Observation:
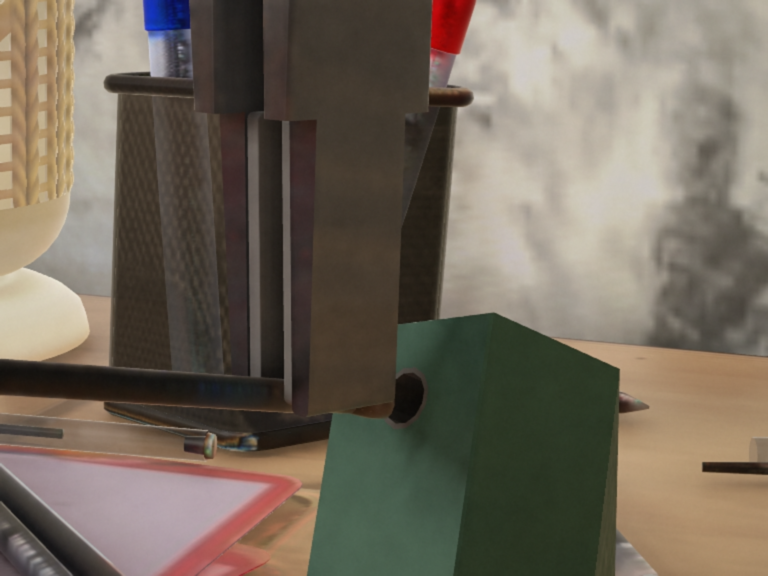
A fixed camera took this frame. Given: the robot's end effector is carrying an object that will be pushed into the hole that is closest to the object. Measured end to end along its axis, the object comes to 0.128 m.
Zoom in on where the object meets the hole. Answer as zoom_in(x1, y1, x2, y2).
zoom_in(350, 340, 490, 480)
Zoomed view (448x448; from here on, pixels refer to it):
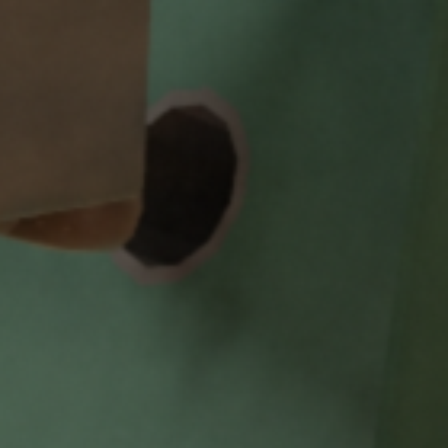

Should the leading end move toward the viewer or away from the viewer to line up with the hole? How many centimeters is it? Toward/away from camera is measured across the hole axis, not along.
0.0 cm

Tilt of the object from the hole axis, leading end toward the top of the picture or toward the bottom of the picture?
Up

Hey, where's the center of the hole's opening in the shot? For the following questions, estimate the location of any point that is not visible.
[174, 185]

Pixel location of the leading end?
[107, 199]

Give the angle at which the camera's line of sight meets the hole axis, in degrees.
47.6°

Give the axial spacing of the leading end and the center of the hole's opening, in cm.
0.4 cm

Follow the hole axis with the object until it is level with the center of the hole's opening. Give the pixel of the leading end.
[157, 218]
